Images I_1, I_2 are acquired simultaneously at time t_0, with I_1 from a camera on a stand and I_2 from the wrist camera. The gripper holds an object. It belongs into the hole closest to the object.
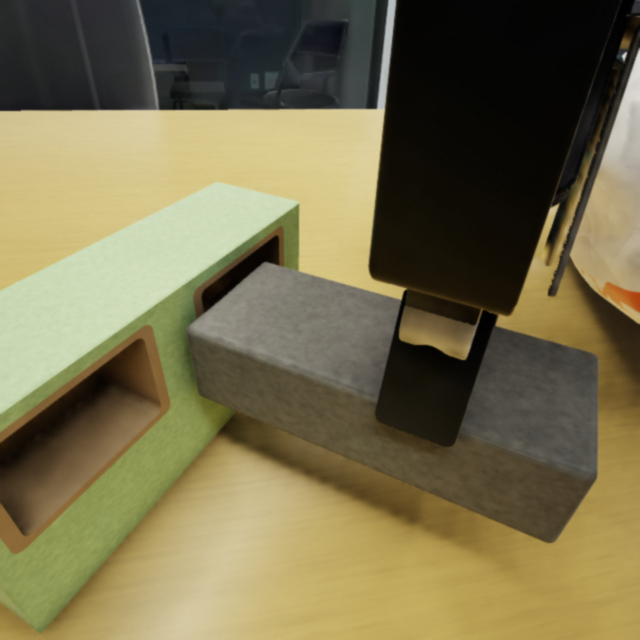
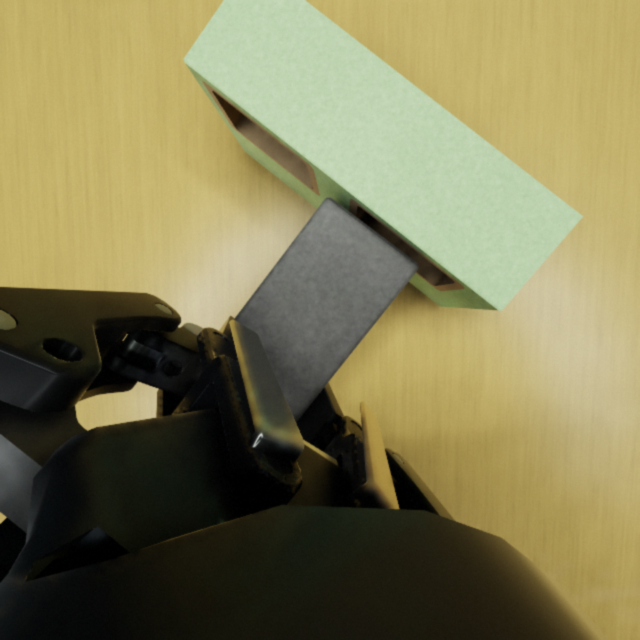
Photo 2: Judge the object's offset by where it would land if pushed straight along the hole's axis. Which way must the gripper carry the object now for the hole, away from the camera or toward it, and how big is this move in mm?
Toward the camera, 4 mm.

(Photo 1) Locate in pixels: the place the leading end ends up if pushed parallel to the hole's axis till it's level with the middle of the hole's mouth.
(226,322)

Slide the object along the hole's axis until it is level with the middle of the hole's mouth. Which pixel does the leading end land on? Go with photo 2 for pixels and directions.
(374,232)

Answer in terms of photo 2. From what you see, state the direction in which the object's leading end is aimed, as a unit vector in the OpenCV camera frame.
[0.61, -0.79, -0.08]

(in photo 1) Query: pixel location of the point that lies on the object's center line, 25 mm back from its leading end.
(289,344)

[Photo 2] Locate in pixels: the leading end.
(371,236)

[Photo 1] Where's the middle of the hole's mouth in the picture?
(246,295)

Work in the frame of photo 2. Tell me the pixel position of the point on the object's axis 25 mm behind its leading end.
(338,279)

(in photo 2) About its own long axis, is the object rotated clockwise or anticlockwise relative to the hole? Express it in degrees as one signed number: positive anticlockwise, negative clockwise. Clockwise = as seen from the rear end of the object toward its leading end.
0

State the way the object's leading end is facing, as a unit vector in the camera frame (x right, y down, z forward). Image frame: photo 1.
[-0.90, -0.28, 0.34]

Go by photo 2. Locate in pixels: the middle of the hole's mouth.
(400,249)

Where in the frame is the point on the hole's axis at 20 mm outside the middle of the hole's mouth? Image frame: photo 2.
(371,284)

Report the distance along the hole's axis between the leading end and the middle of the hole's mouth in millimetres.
2 mm

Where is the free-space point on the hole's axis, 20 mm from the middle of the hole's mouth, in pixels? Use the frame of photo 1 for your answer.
(290,310)

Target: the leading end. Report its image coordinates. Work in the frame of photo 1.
(231,324)

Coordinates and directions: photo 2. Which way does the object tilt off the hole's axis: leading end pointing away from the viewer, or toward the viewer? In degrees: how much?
1° away

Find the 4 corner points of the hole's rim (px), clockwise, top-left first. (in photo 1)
(200,291), (278,233), (280,298), (211,364)

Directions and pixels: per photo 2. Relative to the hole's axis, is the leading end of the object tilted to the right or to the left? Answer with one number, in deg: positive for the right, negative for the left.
-1

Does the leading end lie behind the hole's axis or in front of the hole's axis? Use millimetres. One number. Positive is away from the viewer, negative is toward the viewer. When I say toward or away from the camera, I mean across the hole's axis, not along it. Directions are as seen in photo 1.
-7

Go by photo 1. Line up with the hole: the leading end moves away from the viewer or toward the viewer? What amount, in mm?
7 mm away
